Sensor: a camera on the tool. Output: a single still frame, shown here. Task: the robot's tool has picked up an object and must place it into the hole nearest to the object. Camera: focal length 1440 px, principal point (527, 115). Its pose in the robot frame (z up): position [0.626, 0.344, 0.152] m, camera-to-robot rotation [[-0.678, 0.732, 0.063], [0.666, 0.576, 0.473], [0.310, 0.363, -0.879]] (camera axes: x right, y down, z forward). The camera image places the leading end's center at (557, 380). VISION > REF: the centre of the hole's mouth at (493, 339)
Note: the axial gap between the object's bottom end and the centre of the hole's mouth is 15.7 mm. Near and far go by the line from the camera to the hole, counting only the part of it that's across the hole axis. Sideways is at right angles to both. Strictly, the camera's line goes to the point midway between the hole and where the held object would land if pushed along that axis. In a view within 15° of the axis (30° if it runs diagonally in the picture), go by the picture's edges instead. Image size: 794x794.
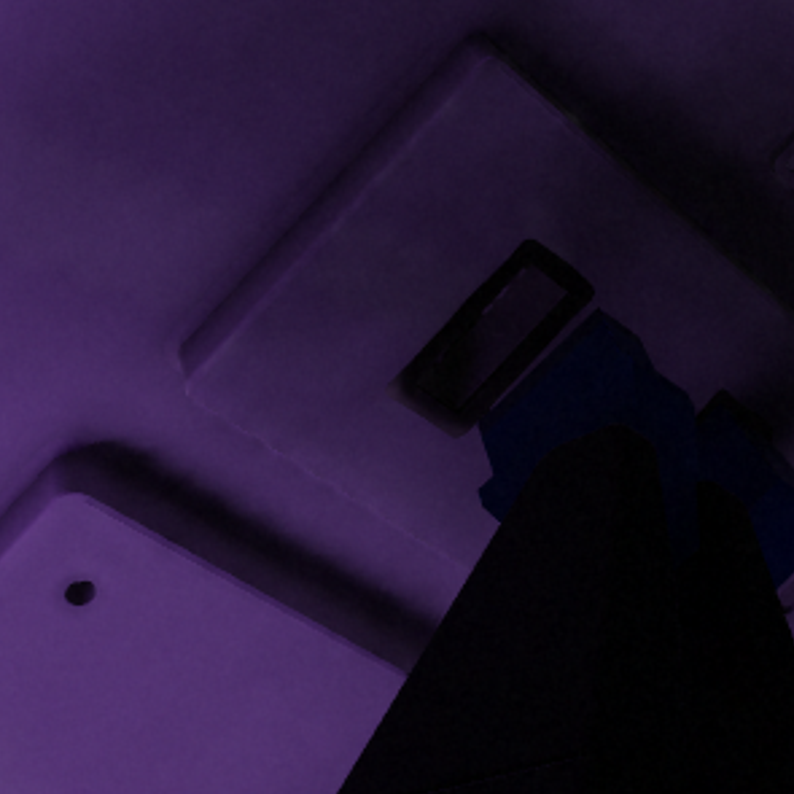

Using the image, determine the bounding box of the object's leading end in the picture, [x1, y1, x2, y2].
[475, 307, 639, 449]

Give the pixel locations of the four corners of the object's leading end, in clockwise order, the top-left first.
(475, 423), (598, 307), (639, 336), (518, 449)

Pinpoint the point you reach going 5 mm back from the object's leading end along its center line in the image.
(570, 411)

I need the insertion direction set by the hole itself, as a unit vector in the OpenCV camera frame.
[-0.31, -0.36, 0.88]

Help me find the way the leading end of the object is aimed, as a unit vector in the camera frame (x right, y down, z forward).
[-0.24, -0.48, 0.84]

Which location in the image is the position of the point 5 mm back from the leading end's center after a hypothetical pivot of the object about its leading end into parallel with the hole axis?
(573, 405)

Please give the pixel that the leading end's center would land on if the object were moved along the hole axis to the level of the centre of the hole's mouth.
(512, 308)

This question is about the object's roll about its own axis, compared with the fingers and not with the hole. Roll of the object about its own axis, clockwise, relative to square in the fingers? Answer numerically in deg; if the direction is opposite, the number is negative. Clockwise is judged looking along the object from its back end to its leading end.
1

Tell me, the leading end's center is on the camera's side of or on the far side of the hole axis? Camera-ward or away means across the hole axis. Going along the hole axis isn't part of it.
Camera's side

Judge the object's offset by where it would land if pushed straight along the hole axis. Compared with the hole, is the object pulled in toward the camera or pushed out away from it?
Pulled in

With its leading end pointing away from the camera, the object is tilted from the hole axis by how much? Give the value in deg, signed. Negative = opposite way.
-5

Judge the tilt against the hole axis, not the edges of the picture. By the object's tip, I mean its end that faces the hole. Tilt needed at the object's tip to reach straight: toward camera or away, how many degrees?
Away, 5°

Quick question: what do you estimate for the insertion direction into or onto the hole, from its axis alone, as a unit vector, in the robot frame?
[0.00, 0.00, -1.00]

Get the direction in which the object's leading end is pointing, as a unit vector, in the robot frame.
[-0.13, -0.04, -0.99]

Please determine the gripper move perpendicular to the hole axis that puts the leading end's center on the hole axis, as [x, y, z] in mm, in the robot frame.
[4.3, 1.1, 0.0]

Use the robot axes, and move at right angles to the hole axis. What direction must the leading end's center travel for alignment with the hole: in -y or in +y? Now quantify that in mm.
1.1 mm +y

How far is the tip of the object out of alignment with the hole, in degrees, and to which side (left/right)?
7 degrees, right

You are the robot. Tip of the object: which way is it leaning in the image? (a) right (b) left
a

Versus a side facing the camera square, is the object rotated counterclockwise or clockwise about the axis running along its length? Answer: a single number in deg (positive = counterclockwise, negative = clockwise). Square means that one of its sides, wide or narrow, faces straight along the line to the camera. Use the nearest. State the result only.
27

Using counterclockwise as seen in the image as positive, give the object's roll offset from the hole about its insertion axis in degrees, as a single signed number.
2
